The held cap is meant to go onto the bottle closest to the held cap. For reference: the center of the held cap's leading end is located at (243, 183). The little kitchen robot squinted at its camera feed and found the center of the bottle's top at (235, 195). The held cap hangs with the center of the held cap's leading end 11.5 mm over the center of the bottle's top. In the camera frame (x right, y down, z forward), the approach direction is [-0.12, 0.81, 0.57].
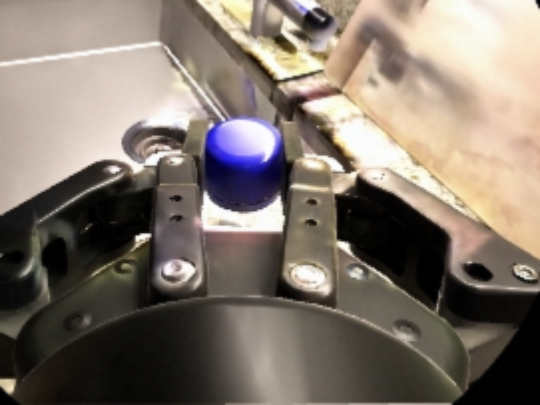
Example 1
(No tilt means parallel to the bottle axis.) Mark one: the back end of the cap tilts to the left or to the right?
left

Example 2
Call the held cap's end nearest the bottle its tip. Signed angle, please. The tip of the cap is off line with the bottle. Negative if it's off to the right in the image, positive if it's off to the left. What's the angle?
-8°

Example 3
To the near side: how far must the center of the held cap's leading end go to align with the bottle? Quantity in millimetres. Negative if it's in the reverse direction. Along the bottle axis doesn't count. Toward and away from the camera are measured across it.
-3.9

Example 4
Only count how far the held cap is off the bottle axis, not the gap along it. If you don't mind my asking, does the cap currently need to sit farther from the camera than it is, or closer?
farther

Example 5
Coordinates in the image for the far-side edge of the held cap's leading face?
(247, 157)

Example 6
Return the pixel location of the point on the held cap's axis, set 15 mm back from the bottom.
(243, 155)

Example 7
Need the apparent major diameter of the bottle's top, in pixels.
61

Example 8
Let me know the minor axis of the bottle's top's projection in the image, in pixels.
45

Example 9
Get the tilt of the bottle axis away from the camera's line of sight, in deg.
43

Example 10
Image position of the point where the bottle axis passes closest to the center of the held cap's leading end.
(238, 175)

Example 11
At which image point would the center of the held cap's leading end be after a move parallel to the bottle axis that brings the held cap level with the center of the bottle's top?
(239, 203)

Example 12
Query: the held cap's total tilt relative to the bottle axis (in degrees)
8
